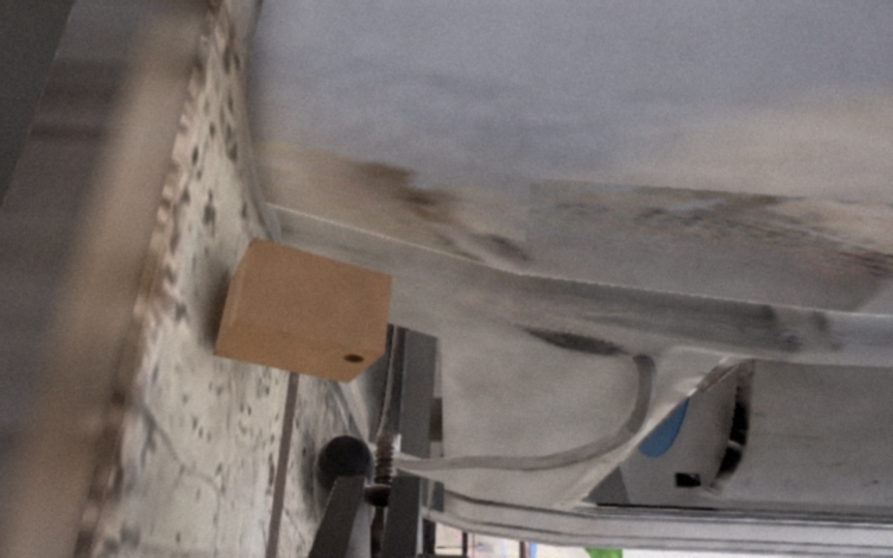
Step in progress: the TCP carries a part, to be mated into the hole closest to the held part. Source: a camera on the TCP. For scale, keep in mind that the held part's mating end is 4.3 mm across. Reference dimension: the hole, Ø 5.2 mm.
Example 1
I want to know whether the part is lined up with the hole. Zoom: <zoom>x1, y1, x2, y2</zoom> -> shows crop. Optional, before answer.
<zoom>270, 290, 480, 500</zoom>
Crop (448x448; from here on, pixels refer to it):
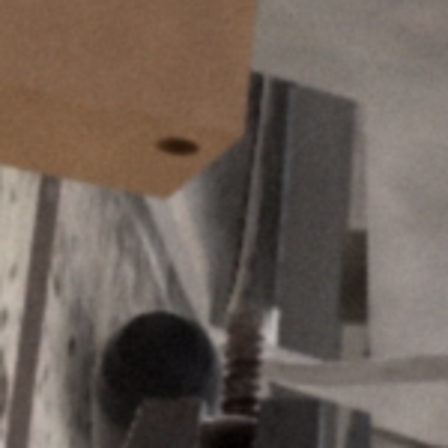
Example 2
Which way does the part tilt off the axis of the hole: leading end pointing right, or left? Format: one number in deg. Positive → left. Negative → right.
0
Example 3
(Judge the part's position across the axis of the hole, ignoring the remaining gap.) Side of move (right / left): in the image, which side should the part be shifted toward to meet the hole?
Left
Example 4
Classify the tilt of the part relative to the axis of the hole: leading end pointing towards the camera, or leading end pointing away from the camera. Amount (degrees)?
8° away
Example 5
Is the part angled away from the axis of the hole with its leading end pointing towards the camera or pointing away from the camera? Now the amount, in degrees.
8° away
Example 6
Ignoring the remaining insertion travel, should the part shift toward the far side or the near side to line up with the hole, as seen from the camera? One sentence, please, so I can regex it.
It should shift toward the far side.
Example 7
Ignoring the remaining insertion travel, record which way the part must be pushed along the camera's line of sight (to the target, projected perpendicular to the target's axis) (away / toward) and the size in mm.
Away, 1.9 mm
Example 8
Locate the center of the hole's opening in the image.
[177, 146]
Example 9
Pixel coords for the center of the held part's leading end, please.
[246, 305]
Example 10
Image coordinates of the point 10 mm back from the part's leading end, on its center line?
[239, 393]
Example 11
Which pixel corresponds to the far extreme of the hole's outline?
[177, 154]
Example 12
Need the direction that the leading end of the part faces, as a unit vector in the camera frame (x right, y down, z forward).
[0.02, -0.80, 0.60]
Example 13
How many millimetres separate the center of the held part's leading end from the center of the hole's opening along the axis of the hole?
18.8 mm
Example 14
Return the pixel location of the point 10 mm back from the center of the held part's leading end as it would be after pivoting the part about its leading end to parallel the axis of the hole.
[238, 397]
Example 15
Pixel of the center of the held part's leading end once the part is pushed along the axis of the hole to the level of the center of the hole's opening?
[260, 148]
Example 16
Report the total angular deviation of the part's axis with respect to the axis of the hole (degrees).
8
